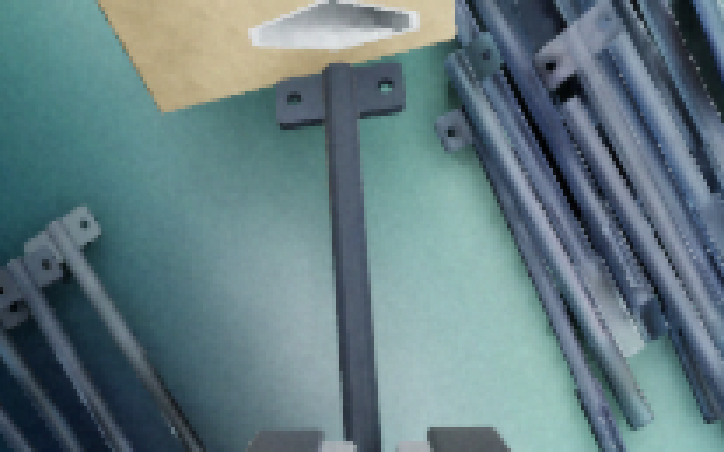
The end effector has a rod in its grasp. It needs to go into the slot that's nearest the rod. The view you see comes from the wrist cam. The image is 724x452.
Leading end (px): (337, 71)
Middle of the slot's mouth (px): (332, 25)
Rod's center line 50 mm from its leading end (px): (360, 405)
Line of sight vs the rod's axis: 42°
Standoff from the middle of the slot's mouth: 3.6 mm
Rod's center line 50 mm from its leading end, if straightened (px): (359, 401)
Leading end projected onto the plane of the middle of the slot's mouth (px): (336, 51)

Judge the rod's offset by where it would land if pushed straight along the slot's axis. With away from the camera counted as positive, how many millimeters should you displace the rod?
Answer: -3.6 mm

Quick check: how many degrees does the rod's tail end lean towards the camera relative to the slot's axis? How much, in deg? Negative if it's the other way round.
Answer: -1
